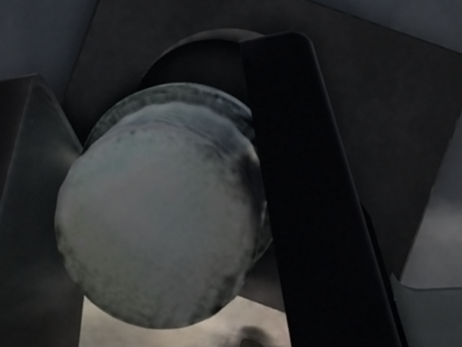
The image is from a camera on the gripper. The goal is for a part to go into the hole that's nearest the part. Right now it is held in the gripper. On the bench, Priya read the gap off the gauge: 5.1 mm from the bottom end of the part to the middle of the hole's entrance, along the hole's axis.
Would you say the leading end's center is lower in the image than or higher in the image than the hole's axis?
Lower
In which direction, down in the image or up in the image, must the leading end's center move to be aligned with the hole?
Up
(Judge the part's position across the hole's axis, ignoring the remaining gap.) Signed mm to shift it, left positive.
-7 mm
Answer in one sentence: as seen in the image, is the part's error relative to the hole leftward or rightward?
Its error is leftward.
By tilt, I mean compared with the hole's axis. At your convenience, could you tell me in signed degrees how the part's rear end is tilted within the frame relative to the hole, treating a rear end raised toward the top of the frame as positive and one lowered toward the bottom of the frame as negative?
-4°
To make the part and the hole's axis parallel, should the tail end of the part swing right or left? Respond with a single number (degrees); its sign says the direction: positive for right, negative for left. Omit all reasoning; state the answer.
+12
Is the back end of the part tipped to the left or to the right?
left
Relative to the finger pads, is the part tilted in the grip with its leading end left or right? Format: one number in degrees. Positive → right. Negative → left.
-1
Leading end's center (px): (182, 177)
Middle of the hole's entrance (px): (228, 127)
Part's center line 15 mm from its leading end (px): (166, 205)
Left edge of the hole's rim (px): (128, 127)
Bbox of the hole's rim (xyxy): [129, 29, 327, 226]
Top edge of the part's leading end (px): (182, 82)
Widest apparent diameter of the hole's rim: 200 px
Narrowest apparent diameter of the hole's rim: 198 px
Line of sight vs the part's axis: 13°
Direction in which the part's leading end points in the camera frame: [0.23, -0.06, 0.97]
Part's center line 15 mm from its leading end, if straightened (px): (194, 195)
